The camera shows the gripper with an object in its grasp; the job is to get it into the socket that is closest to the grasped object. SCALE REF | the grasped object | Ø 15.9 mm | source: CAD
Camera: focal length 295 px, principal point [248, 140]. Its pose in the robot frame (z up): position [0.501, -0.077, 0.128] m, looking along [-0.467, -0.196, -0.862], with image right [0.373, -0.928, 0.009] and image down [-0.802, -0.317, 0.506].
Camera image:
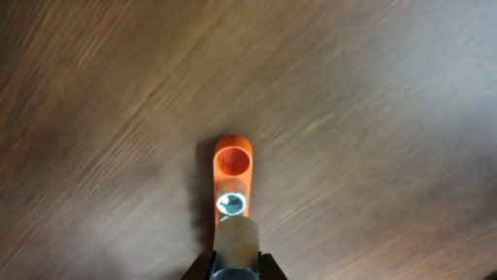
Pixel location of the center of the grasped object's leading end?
[237, 230]
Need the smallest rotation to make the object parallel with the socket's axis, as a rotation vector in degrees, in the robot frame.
[0, 0, 0]
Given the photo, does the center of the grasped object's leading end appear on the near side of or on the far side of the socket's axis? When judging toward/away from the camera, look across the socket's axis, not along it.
Far side
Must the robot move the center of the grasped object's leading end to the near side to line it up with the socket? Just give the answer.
Yes
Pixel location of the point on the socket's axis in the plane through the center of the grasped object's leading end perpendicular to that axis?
[228, 225]
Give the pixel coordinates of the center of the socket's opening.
[232, 162]
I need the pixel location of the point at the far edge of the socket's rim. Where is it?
[232, 175]
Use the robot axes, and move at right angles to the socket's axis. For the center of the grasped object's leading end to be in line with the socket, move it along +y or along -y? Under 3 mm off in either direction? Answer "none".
+y
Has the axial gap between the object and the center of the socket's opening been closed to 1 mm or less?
No
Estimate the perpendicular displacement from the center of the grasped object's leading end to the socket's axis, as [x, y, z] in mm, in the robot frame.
[1.2, 3.7, 0.0]
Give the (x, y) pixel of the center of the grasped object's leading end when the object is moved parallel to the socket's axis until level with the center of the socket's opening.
[239, 166]
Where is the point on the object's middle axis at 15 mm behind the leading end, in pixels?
[236, 266]
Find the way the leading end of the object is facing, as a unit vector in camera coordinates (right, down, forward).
[-0.01, -0.51, 0.86]
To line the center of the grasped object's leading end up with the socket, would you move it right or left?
Left
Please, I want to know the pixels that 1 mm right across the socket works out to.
2.1
